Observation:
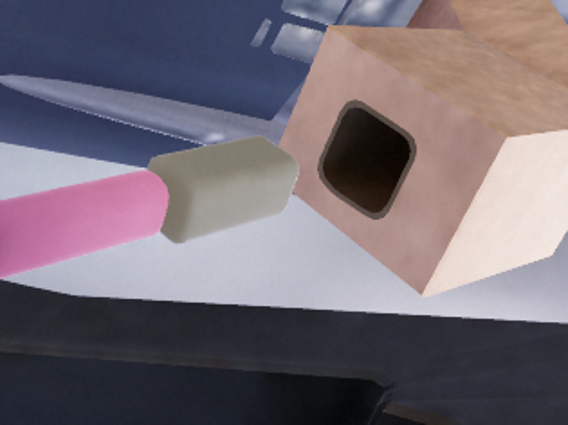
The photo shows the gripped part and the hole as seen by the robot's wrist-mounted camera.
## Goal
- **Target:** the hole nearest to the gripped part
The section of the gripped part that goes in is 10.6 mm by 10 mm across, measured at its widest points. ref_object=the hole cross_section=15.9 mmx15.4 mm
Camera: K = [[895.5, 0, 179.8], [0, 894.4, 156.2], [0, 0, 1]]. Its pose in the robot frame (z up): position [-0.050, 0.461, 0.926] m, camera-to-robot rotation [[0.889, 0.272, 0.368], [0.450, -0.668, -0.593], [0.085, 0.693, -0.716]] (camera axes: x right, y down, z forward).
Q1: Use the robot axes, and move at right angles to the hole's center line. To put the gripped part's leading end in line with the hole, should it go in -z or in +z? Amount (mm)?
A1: 2 mm -z
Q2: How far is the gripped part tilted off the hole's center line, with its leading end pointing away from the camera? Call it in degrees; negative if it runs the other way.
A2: 0
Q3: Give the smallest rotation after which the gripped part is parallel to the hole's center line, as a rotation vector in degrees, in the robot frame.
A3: [-1, -4, -2]
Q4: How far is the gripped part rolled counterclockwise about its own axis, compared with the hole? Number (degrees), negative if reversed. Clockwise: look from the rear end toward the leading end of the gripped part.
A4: 1
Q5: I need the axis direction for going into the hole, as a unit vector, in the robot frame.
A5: [0.88, -0.02, -0.48]
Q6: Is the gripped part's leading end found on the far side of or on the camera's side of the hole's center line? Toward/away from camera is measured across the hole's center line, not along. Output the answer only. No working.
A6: camera's side
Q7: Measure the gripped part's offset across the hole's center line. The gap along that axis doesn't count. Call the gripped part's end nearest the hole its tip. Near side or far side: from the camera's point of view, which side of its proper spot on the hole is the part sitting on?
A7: Near side
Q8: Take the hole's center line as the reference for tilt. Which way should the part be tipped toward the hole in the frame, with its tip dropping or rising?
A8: dropping
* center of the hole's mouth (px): [364, 160]
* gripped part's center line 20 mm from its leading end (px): [176, 198]
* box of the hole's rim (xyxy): [317, 100, 416, 222]
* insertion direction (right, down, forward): [0.73, -0.08, 0.68]
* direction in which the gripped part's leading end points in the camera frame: [0.72, -0.16, 0.68]
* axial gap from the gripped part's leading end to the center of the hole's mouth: 28 mm
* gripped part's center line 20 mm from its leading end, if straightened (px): [175, 187]
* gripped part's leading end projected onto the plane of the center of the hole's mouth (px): [379, 159]
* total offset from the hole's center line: 3 mm
